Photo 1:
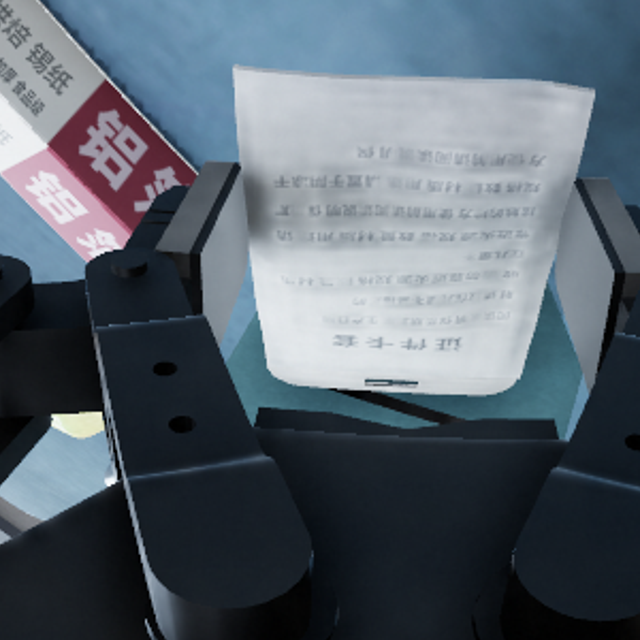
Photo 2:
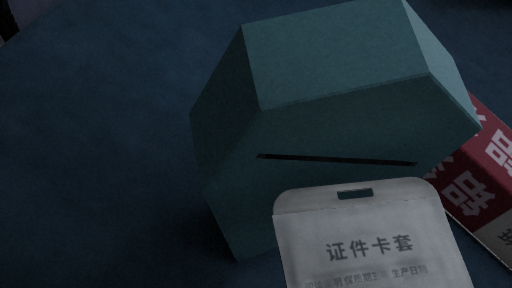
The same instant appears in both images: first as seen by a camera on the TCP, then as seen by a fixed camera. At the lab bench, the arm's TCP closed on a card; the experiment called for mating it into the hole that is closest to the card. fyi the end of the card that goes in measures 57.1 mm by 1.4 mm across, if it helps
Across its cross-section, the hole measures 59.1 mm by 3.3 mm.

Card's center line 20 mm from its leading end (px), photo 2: [366, 238]

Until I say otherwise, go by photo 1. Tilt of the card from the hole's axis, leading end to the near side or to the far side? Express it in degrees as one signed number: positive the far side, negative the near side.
1

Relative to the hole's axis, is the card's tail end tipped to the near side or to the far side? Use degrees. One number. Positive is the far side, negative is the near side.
-1
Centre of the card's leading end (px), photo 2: [351, 182]
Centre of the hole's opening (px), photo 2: [342, 160]

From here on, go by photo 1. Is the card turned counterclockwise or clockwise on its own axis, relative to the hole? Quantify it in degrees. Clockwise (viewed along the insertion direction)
18° counterclockwise
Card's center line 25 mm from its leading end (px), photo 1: [396, 334]
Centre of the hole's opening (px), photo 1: [391, 403]
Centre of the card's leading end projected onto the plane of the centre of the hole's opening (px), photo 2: [343, 157]
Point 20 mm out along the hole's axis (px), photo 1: [393, 361]

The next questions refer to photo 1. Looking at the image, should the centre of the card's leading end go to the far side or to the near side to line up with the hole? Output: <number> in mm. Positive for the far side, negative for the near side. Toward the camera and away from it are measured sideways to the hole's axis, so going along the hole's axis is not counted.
2

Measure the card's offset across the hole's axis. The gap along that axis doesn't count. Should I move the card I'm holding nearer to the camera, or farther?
I should move it farther.
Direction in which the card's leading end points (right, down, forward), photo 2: [-0.18, -0.85, 0.50]
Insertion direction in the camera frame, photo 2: [-0.18, -0.85, 0.49]
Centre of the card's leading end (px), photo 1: [392, 390]
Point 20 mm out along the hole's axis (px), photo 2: [357, 213]
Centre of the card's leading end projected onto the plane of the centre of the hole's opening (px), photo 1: [390, 410]
